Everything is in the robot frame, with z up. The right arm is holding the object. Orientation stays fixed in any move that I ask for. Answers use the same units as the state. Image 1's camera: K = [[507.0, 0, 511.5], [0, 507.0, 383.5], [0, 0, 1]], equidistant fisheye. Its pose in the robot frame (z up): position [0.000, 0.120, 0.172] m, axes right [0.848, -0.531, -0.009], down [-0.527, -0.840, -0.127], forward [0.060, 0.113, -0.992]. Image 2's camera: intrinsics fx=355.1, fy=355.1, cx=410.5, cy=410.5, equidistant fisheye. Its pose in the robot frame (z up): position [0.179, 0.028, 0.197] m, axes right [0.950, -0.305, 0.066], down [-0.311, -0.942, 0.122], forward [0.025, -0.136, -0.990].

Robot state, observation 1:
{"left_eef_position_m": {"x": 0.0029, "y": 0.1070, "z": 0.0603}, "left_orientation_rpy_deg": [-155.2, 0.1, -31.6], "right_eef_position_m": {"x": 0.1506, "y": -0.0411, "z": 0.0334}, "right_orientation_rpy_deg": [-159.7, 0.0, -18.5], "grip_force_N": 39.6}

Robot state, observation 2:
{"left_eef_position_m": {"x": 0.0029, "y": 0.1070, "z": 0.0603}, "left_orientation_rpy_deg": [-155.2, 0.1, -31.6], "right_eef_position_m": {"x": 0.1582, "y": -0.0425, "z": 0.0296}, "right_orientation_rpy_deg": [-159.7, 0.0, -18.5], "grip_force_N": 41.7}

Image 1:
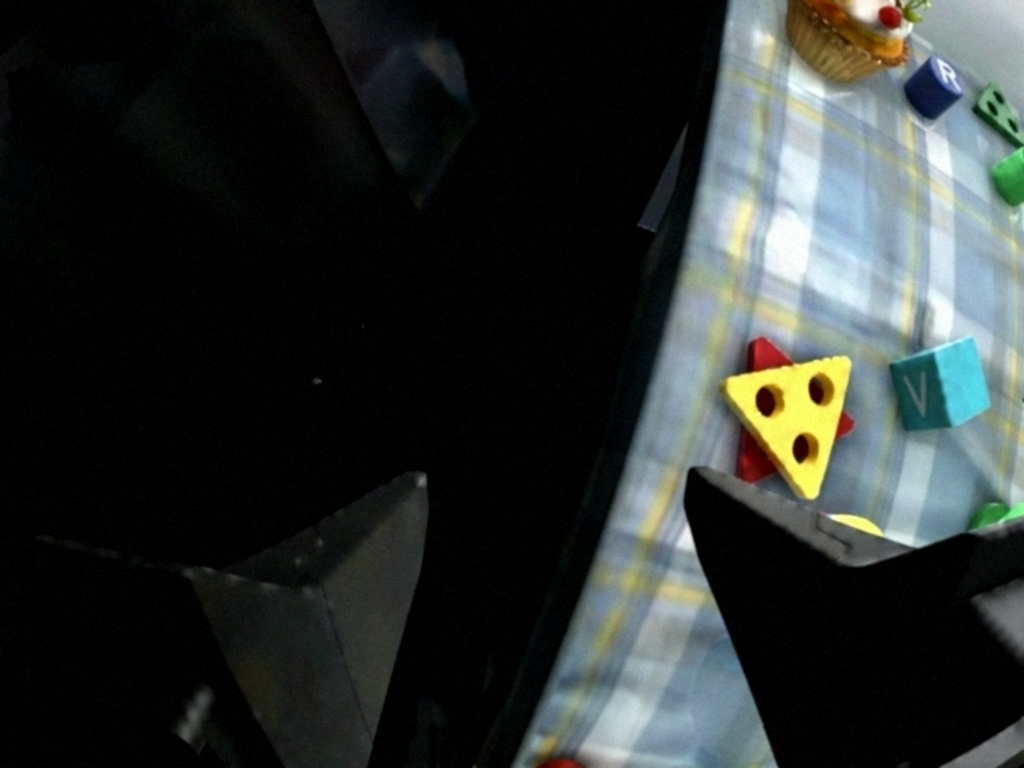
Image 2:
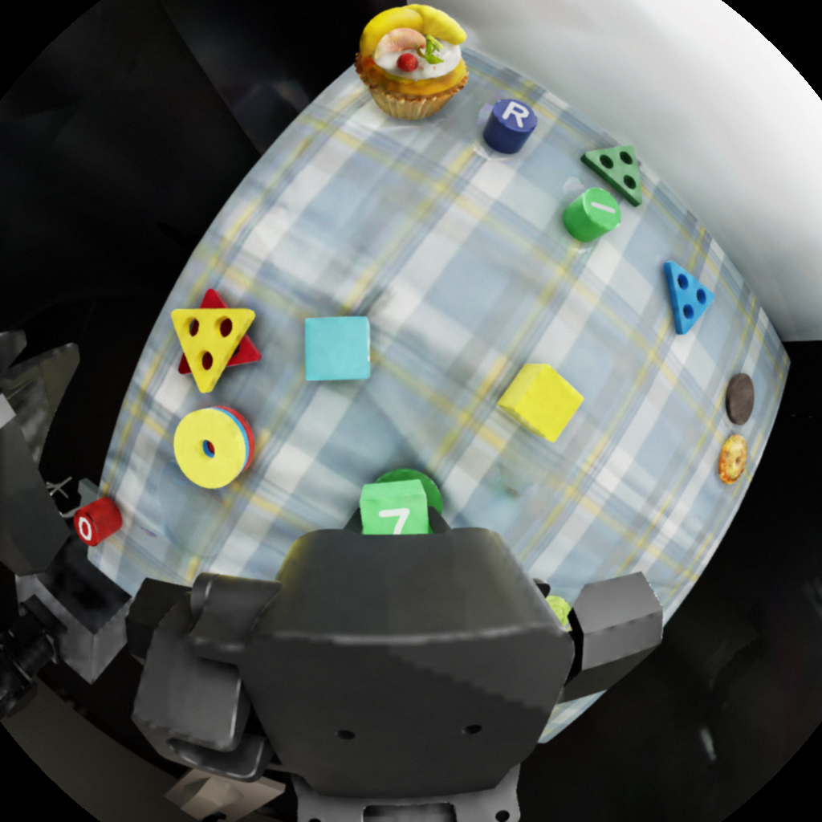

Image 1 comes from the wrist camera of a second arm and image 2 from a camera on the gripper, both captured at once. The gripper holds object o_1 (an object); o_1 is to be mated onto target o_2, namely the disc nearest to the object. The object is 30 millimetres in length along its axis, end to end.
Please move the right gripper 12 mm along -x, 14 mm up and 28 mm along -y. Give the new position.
{"x": 0.1462, "y": -0.0705, "z": 0.0436}
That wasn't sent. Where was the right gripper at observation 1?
{"x": 0.1506, "y": -0.0411, "z": 0.0334}
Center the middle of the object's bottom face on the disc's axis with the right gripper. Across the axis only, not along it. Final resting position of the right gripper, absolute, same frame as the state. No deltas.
{"x": 0.1621, "y": -0.0495, "z": 0.0296}
